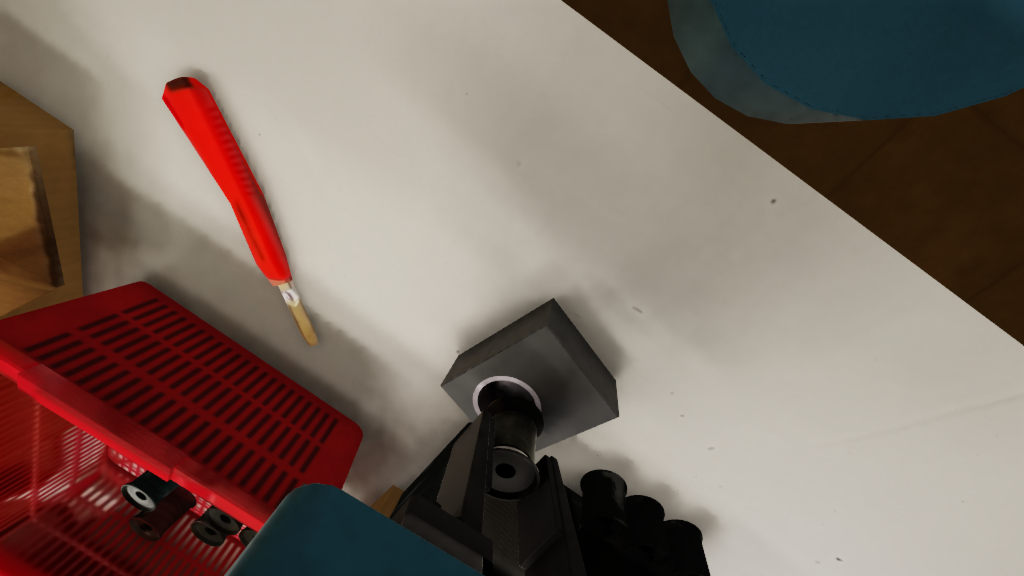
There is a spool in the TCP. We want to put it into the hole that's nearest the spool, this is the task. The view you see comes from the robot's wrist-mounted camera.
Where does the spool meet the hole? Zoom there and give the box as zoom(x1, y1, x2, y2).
zoom(460, 360, 620, 520)
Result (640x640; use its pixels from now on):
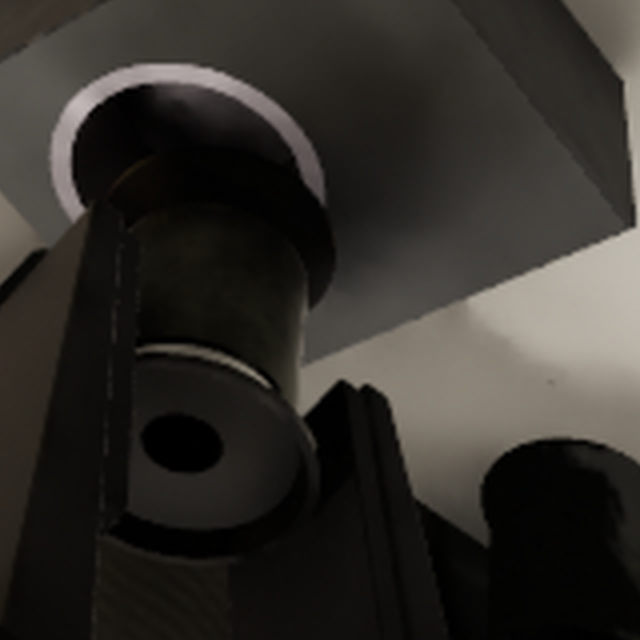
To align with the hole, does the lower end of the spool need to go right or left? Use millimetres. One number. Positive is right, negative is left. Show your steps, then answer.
Leading end at [216, 240], hole at [185, 181]
Gap along the axis ≈ 4.8 mm
Pushed straight in, it lands at [223, 215]
Its miss has a component of 46.4 px right
Scale that way ≈ 7.58 px/mm
Offset = 46.4 / 7.58 = 6.1 mm
Final answer: -6.1
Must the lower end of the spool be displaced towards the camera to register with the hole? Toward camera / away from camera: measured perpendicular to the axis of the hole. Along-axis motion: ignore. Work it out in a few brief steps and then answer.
Leading end at [216, 240], hole at [185, 181]
Gap along the axis ≈ 4.8 mm
Pushed straight in, it lands at [223, 215]
Its miss has a component of 21.1 px away from the camera
Scale that way ≈ 5.84 px/mm
Offset = 21.1 / 5.84 = 3.6 mm
Final answer: yes
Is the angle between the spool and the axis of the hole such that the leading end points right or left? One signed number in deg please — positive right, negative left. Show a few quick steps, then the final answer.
Leading end at [216, 240]
30 mm back along its center line: [183, 436]
If it were straight, that would be at [165, 431]
The difference has a component of 18.7 px right
At about 9.05 px/mm, that's 18.7 / 9.05 = 2.1 mm
Its back end leans asin(2.1 / 30) = 4° that way, so its leading end points left
Final answer: -4
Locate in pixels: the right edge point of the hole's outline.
[300, 218]
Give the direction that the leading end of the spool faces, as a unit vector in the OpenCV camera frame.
[0.13, -0.40, 0.91]
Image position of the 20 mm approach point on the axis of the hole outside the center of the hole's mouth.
[150, 292]
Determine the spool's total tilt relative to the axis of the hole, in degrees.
4°
